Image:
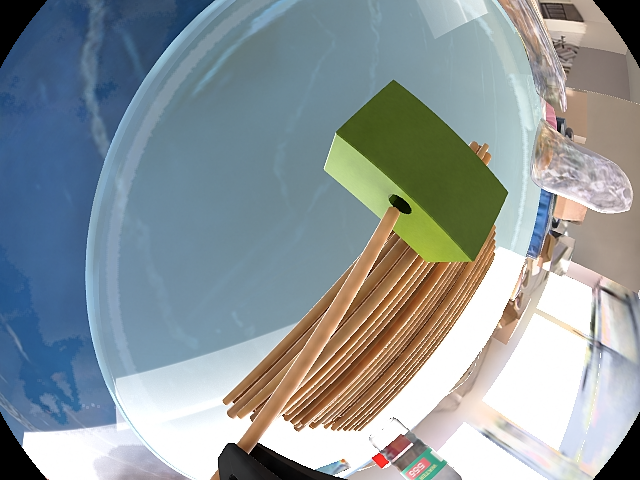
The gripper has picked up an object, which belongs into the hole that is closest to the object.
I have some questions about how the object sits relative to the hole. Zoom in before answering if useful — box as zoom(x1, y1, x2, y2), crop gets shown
zoom(340, 180, 440, 280)
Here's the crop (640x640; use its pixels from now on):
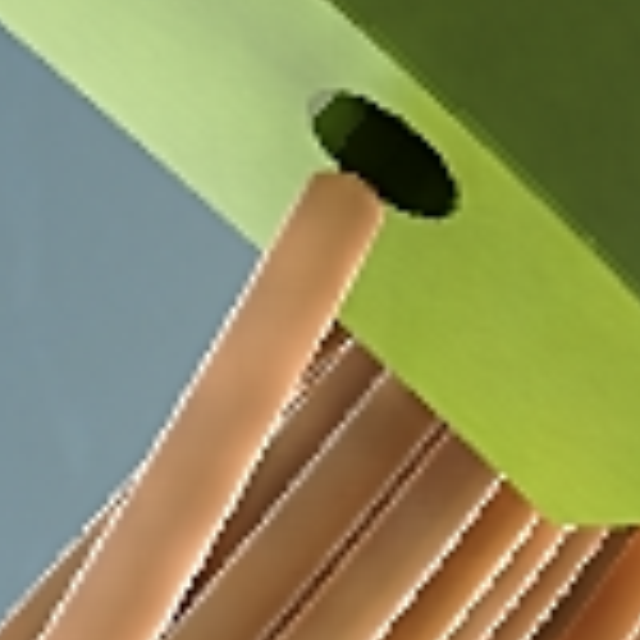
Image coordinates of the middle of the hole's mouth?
(382, 156)
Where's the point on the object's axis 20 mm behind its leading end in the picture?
(195, 472)
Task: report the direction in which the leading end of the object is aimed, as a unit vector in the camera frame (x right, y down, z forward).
[0.52, -0.85, 0.13]
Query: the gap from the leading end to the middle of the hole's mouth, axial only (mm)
3 mm
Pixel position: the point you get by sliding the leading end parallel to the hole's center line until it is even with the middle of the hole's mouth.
(376, 154)
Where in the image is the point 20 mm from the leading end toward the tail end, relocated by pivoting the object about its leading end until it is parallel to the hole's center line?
(151, 440)
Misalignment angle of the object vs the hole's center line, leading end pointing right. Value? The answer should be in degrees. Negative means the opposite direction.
-9
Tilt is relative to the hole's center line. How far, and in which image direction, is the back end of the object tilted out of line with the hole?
9° to the right
